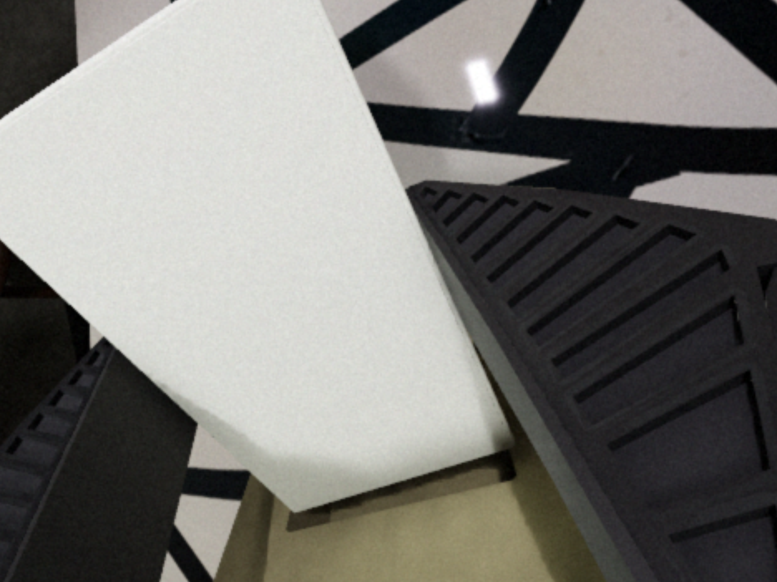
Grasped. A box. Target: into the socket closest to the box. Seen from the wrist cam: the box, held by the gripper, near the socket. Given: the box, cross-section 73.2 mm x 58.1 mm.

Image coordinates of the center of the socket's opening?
[390, 403]

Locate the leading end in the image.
[369, 368]

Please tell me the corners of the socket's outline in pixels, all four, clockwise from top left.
[324, 365], [467, 309], [518, 478], [284, 533]

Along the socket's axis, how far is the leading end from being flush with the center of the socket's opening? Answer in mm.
14 mm

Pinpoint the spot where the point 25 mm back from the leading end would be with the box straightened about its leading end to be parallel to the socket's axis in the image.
[328, 303]

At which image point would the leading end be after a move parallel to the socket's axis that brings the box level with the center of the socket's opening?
[391, 403]

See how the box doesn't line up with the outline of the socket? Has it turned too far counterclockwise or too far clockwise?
counterclockwise

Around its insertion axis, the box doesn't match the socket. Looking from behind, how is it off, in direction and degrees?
Counter-clockwise by 7°

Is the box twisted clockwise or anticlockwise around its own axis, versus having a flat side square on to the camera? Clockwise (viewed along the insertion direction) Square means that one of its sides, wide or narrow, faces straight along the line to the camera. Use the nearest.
Clockwise

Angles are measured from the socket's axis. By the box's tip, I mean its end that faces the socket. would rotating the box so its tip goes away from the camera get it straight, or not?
no
